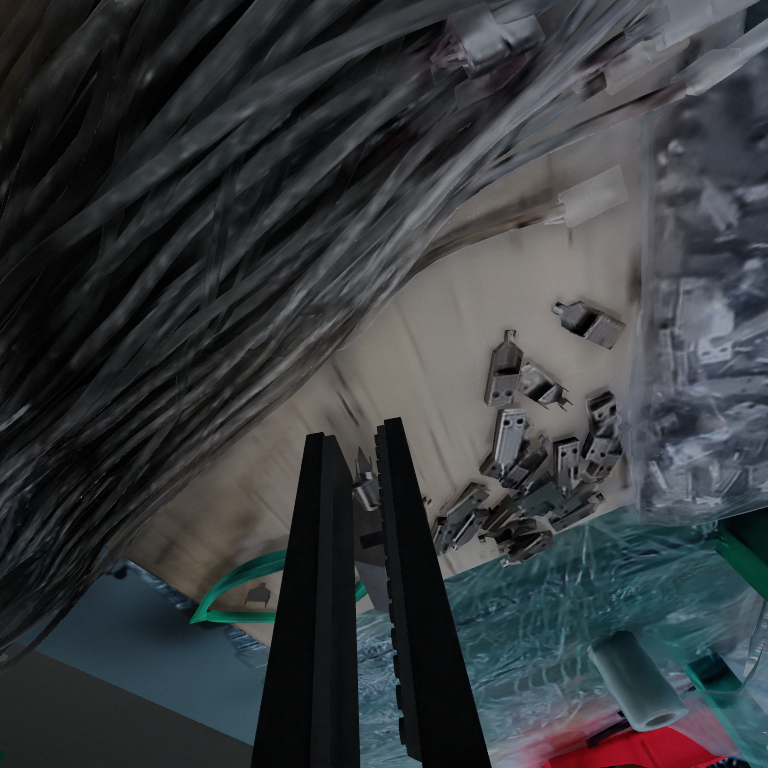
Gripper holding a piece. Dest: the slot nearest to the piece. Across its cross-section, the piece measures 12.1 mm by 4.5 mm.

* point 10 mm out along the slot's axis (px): (371, 521)
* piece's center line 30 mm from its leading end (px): (366, 471)
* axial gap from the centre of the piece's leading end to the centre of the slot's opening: 11.7 mm
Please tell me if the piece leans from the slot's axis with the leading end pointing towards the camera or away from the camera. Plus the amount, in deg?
away, 20.3 degrees
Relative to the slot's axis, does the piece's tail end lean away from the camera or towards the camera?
towards
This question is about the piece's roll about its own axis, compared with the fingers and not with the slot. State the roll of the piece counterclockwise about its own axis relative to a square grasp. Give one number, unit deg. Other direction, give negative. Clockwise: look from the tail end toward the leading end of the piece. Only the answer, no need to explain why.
1.2
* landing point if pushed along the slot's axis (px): (388, 521)
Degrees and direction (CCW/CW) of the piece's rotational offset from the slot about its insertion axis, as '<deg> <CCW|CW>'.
6.2 CW
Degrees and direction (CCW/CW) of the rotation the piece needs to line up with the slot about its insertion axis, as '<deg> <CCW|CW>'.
6.2 CCW
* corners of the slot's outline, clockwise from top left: (359, 536), (393, 526), (396, 539), (361, 549)
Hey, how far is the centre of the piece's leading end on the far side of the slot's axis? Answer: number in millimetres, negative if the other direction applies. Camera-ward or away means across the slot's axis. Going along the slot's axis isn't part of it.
4.6
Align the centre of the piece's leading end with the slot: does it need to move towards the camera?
yes
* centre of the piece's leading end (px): (381, 502)
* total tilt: 20.6 degrees
